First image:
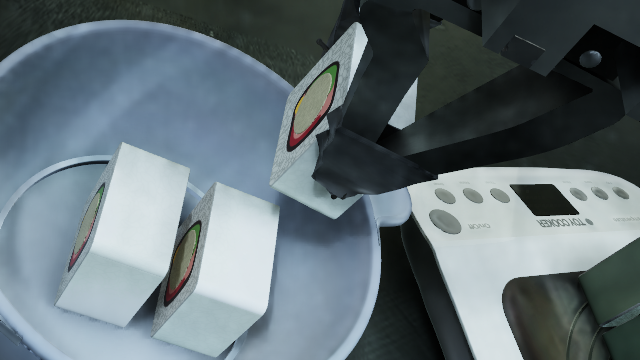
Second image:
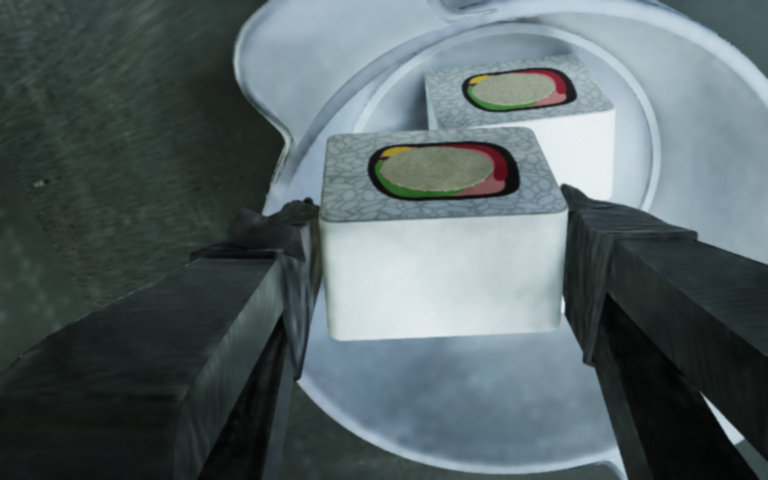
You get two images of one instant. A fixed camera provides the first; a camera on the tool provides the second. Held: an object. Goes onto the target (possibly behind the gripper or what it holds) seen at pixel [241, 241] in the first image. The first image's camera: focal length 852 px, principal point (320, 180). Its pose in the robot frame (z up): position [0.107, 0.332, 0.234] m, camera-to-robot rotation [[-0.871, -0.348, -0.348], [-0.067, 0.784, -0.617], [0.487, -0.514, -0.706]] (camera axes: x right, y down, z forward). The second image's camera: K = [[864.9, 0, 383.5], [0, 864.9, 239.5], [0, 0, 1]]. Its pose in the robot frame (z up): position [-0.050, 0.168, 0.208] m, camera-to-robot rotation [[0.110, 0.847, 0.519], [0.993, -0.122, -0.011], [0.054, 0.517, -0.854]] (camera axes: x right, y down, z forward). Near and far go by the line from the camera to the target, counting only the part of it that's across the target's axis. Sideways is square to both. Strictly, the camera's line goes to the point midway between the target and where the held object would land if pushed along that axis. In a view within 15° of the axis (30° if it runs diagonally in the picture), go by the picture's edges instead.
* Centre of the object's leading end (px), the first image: (251, 172)
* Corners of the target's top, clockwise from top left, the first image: (216, 179), (281, 204), (269, 308), (196, 284)
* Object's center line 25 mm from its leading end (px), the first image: (296, 125)
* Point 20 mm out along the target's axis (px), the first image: (273, 207)
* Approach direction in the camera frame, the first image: [-0.49, 0.51, 0.71]
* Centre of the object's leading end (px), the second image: (426, 193)
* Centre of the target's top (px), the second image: (528, 166)
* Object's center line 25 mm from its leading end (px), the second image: (435, 249)
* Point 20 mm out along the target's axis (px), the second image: (548, 212)
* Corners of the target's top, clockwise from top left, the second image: (441, 131), (613, 109), (610, 200), (448, 220)
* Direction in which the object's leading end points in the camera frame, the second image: [-0.02, -0.46, 0.89]
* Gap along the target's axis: 3.6 mm
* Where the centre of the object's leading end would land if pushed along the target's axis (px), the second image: (424, 185)
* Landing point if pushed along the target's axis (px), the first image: (246, 178)
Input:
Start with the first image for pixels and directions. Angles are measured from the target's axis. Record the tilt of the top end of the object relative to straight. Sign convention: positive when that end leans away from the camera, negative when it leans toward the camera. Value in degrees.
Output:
3°
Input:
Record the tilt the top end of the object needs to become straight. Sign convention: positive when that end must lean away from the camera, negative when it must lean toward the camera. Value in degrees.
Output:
-3°
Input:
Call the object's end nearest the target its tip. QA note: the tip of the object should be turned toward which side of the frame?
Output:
Right
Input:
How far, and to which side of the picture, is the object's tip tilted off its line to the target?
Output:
3° to the left
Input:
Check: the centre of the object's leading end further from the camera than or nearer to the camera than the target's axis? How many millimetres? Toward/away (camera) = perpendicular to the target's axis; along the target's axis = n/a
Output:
19.6 mm further
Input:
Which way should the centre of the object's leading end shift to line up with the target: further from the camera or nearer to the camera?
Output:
Nearer
